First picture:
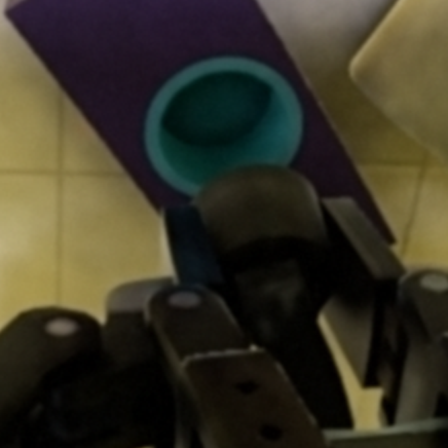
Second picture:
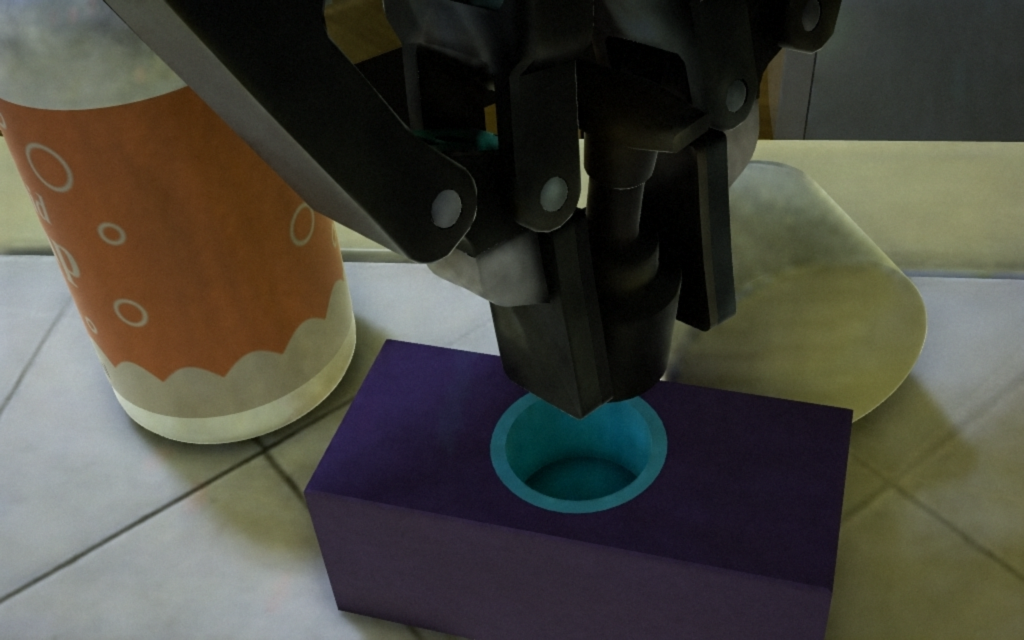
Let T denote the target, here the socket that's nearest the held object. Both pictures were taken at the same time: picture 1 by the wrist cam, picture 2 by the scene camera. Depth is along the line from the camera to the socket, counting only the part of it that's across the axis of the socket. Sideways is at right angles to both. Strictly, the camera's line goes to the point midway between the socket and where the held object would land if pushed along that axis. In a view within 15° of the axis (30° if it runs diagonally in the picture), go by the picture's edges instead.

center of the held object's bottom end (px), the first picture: (251, 214)
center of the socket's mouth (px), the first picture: (224, 131)
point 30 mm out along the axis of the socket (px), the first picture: (245, 199)
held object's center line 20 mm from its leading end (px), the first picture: (270, 285)
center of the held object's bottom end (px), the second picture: (597, 348)
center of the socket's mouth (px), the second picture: (578, 443)
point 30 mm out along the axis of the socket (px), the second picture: (572, 333)
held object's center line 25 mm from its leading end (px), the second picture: (612, 249)
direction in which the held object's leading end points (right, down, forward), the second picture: [-0.05, 0.68, 0.73]
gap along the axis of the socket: 2.81 cm
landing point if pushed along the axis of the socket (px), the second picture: (600, 450)
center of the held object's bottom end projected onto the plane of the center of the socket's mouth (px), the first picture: (231, 149)

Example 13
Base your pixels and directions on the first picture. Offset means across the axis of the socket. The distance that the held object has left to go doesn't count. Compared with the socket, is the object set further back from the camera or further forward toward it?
Further back

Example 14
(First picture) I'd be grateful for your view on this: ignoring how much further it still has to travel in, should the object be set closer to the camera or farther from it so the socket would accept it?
closer

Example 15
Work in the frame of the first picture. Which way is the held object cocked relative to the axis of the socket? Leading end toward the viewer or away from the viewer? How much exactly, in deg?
toward, 9°

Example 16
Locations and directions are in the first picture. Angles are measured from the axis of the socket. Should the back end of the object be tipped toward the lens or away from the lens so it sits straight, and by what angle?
Toward the lens, 9°
